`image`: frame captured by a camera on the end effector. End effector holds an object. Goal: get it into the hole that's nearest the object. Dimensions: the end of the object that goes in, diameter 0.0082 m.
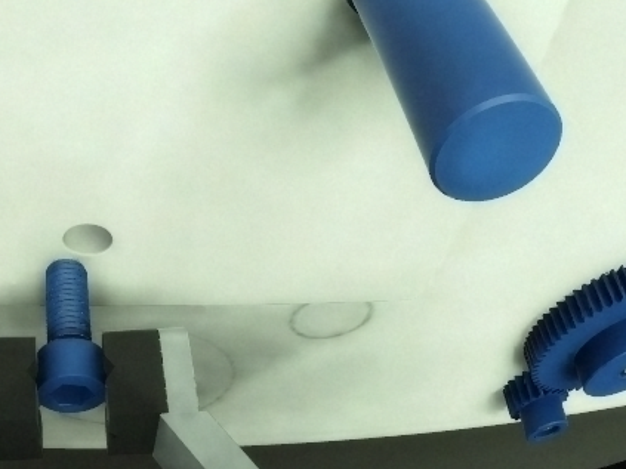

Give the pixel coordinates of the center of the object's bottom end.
[66, 272]

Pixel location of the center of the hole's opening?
[87, 240]

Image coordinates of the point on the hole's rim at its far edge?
[86, 255]

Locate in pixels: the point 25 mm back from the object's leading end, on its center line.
[72, 380]

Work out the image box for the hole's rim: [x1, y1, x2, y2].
[63, 225, 111, 255]

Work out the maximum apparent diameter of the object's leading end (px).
42 px

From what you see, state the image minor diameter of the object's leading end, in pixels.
27 px

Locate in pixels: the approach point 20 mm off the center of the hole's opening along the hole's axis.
[86, 332]

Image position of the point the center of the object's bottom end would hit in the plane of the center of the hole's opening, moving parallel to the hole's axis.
[66, 267]

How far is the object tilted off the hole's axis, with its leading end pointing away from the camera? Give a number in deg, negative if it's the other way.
5

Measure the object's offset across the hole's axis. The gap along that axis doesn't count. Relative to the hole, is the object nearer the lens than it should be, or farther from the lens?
Farther

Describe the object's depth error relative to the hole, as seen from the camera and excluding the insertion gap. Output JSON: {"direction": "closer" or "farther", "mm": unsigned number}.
{"direction": "farther", "mm": 9}
